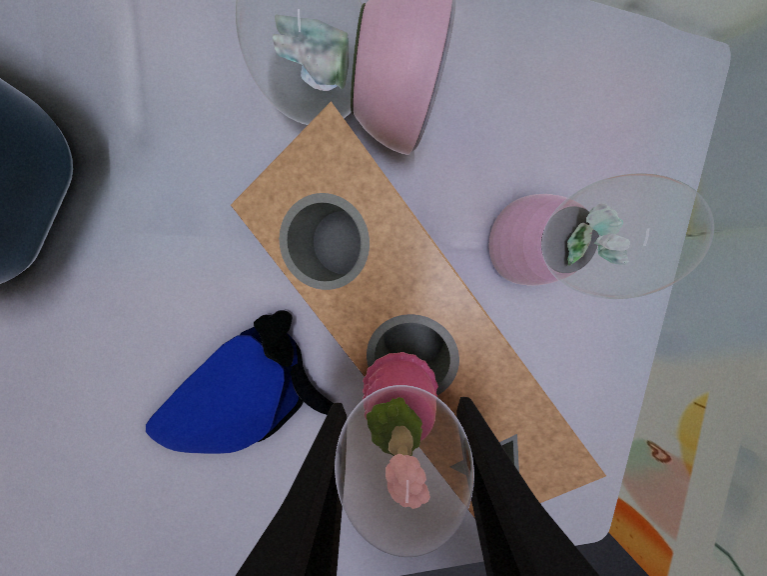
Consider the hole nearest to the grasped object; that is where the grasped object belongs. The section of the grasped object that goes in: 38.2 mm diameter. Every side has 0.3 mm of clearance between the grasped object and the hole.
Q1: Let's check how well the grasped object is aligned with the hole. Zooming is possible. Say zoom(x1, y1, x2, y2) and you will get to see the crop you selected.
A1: zoom(270, 256, 590, 576)
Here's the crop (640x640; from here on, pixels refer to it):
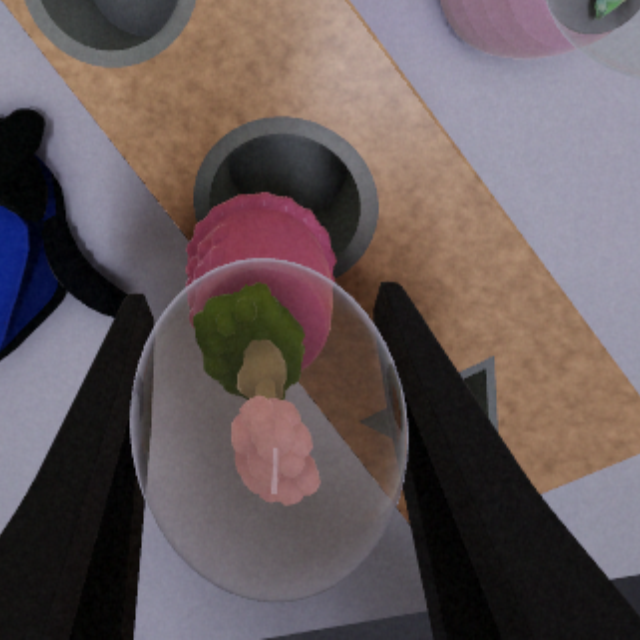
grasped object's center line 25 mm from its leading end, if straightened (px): (249, 327)
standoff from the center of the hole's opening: 4 mm

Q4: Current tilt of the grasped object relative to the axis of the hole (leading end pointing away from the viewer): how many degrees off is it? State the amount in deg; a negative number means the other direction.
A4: 1

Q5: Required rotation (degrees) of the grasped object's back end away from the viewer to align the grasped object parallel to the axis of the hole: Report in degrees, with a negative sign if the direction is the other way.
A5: 1
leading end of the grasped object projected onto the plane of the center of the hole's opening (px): (261, 249)

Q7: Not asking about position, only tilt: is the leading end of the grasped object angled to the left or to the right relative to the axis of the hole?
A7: left

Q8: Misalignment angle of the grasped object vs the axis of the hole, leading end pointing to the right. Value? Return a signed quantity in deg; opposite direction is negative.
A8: -6
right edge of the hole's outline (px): (359, 217)
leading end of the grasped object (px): (260, 258)
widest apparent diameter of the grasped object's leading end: 146 px
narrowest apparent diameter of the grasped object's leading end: 133 px

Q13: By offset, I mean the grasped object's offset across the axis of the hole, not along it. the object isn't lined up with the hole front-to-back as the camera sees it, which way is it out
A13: back, away from the camera
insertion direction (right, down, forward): [0.15, -0.17, 0.97]
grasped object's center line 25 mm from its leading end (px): (262, 327)
